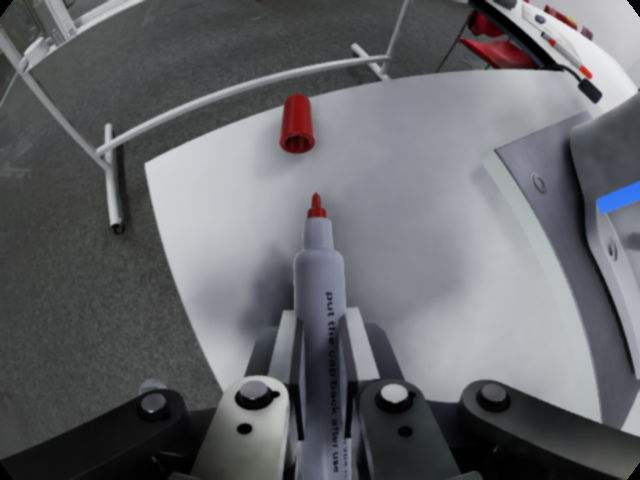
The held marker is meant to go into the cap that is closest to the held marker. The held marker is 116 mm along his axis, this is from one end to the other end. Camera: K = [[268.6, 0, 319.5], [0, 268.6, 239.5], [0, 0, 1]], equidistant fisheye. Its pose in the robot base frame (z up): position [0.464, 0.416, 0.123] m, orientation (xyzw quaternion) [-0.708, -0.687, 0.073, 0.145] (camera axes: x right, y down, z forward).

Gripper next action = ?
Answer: Move the held marker 7.1 mm left and 6.7 mm away from the camera. Then guide it straight in.
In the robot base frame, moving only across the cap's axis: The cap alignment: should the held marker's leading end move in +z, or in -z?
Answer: -z
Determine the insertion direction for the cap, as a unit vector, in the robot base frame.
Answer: [-1.00, 0.00, 0.00]
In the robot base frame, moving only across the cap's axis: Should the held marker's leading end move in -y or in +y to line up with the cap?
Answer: -y
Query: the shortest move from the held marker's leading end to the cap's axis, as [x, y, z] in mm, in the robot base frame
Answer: [0.0, -6.7, -7.1]
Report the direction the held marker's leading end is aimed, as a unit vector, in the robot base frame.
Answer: [-1.00, 0.01, 0.00]
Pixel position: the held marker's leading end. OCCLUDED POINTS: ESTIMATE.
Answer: (315, 191)
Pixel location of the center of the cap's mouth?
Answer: (297, 144)
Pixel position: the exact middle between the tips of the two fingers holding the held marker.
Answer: (321, 339)
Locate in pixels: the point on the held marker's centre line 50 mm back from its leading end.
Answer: (320, 329)
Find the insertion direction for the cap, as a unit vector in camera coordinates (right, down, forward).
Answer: [-0.04, -0.95, 0.30]
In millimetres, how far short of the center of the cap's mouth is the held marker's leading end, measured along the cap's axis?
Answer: 28.3 mm
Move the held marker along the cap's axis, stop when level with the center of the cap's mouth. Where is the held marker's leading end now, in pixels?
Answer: (313, 134)
